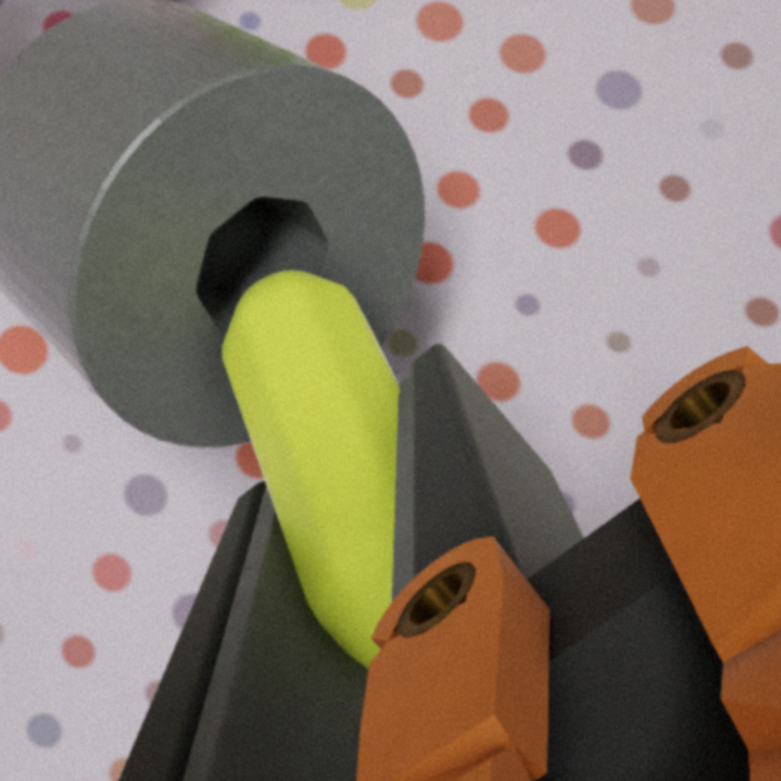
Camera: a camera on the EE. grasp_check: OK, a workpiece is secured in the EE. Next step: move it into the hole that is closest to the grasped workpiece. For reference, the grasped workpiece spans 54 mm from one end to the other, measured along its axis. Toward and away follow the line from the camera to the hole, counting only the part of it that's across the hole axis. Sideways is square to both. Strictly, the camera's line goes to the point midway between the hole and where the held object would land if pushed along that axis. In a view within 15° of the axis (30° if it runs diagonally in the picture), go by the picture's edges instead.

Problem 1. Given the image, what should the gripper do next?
Swing the workpiece's back end 19° toward the top of the picture and 4° away from the viewer, pivoting on its leading end. Shift the workpiece 3 mm toward the top of the picture and 4 mm toward the viewer. Then guide it straight in.
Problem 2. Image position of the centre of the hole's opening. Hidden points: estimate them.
(264, 267)
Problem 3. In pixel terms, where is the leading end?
(281, 307)
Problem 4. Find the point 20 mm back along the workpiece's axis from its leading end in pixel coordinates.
(325, 410)
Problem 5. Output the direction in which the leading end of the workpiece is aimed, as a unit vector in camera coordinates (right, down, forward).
[-0.28, -0.59, 0.76]
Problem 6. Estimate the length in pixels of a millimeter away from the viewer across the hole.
6.0
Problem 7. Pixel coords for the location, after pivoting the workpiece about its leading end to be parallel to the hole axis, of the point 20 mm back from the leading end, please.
(370, 373)
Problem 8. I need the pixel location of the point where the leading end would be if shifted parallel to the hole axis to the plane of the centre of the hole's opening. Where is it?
(270, 299)
